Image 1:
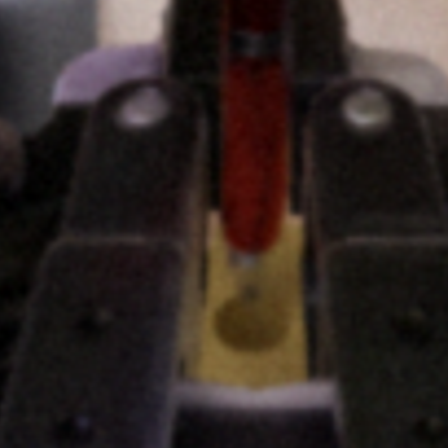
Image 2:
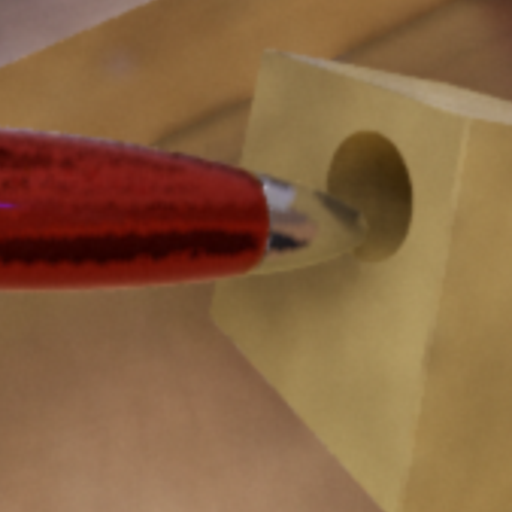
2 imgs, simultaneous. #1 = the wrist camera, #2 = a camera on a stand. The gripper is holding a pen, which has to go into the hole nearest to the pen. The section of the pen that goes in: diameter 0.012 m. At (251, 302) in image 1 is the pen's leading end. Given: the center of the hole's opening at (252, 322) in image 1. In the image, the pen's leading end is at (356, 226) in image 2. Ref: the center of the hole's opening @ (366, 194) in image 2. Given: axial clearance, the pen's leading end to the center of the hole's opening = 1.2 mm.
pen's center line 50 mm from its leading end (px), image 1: (254, 53)
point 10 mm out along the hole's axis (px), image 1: (253, 278)
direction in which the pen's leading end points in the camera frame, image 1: [-0.02, 0.90, 0.43]
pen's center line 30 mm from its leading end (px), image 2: (106, 212)
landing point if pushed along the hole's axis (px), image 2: (365, 227)
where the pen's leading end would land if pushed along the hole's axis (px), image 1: (251, 307)
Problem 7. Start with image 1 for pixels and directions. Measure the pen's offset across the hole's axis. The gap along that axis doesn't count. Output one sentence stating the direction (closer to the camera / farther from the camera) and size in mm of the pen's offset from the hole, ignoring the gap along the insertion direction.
The pen is 3.4 mm farther from the camera.
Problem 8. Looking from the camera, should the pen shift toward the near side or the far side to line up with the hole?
Near side
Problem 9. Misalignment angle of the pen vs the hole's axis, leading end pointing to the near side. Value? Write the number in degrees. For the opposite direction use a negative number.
1
